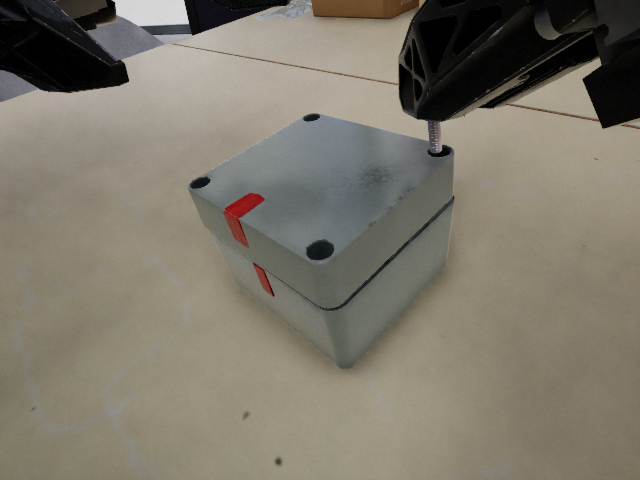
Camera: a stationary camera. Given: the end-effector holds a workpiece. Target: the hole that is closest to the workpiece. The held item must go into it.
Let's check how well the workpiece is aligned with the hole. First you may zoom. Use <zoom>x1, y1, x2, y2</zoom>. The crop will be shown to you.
<zoom>390, 110, 490, 210</zoom>
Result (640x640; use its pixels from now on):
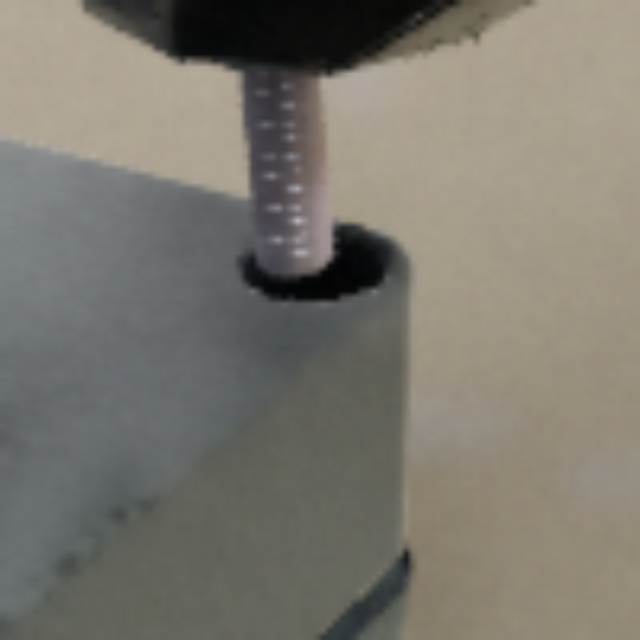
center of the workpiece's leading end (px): (296, 267)
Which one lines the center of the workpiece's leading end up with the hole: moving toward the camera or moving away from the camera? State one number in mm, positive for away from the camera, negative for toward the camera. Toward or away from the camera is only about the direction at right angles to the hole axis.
4.5
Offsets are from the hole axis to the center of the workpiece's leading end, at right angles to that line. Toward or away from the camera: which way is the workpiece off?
Toward the camera
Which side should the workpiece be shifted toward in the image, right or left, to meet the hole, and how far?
Right, 0.9 mm
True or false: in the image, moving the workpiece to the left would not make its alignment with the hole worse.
False
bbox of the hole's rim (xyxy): [240, 226, 389, 299]
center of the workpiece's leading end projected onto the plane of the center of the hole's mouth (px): (295, 302)
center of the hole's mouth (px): (314, 262)
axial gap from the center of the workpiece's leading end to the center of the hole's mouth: 2.3 mm
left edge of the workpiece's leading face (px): (256, 272)
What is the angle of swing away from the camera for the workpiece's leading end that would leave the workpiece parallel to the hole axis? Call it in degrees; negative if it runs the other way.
11
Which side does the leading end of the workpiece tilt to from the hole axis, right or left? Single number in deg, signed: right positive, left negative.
7
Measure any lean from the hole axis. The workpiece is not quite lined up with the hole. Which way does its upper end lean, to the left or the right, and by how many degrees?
To the left, 7°
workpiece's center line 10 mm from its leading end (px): (281, 87)
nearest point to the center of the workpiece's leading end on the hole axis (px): (316, 226)
